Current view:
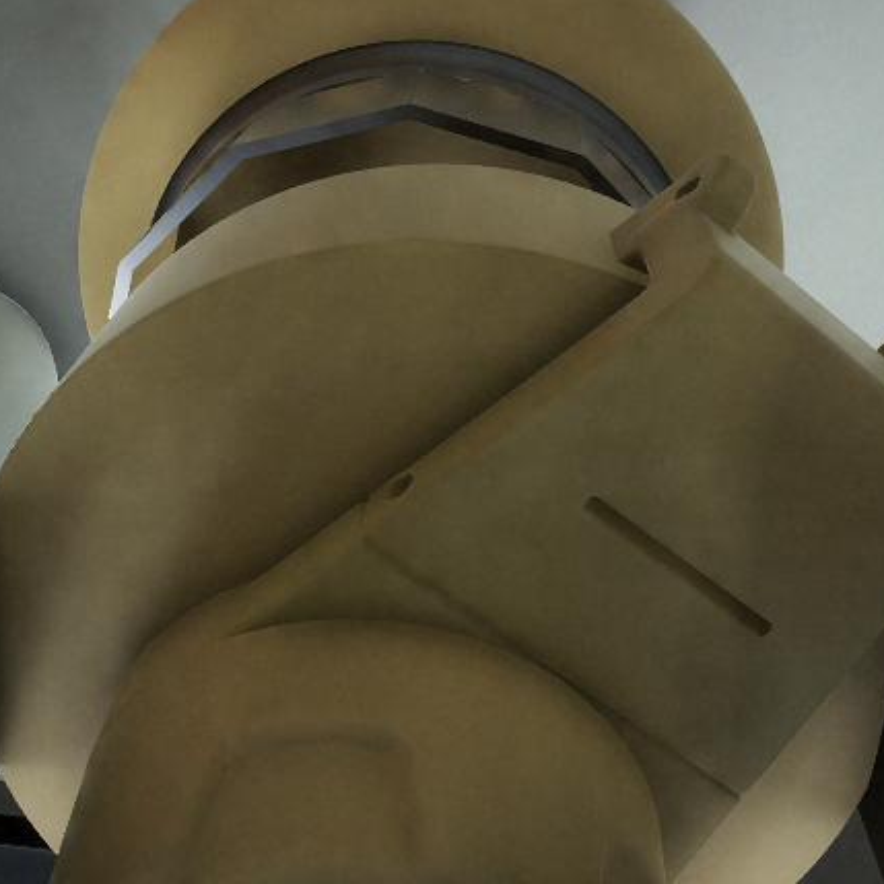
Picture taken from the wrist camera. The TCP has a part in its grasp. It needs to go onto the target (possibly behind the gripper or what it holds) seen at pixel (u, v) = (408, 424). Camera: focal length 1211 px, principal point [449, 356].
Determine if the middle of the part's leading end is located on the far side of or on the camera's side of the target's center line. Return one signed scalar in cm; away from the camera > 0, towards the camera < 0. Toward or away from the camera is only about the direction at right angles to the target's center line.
+0.40
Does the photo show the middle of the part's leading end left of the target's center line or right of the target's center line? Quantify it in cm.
0.43 cm right
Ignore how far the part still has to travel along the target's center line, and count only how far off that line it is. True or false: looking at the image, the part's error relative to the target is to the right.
True
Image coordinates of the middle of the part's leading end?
[439, 544]
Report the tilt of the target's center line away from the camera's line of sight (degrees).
26.5
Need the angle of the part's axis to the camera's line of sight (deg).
32.0
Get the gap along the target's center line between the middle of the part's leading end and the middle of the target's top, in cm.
1.50
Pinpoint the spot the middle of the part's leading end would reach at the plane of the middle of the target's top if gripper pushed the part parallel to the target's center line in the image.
[446, 465]
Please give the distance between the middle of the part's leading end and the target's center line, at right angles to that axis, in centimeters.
0.59
